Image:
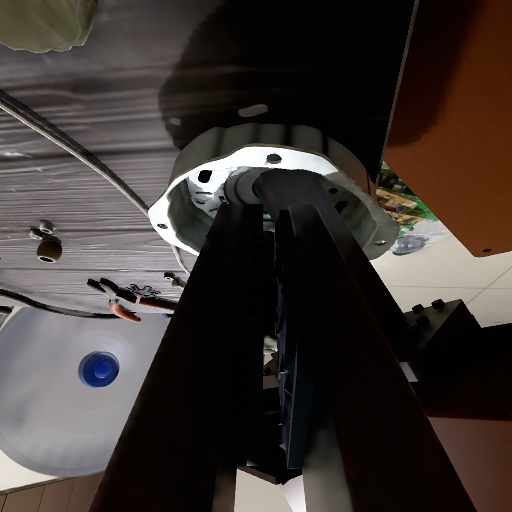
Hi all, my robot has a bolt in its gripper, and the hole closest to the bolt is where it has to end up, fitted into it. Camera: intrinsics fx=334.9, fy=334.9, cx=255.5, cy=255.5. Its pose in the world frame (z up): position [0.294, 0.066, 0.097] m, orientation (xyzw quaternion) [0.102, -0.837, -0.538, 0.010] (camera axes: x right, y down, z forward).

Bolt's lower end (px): (266, 233)
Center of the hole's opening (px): (274, 159)
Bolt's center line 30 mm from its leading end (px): (266, 350)
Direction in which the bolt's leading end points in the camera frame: [0.02, -0.87, 0.49]
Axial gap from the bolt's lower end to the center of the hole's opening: 26 mm
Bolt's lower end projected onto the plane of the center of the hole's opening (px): (273, 154)
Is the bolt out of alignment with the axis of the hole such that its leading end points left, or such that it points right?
Left
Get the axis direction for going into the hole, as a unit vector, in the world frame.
[0.00, 0.00, -1.00]
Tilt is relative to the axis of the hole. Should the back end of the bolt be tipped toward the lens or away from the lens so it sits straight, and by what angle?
Away from the lens, 4.3°
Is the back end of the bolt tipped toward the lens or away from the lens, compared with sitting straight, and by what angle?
Toward the lens, 4.3°
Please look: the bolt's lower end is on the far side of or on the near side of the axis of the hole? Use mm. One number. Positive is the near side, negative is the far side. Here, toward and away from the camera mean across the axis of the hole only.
2
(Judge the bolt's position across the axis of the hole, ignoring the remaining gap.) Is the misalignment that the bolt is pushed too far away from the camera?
No
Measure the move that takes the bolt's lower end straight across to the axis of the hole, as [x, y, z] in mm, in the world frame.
[-0.5, 1.8, 0.0]
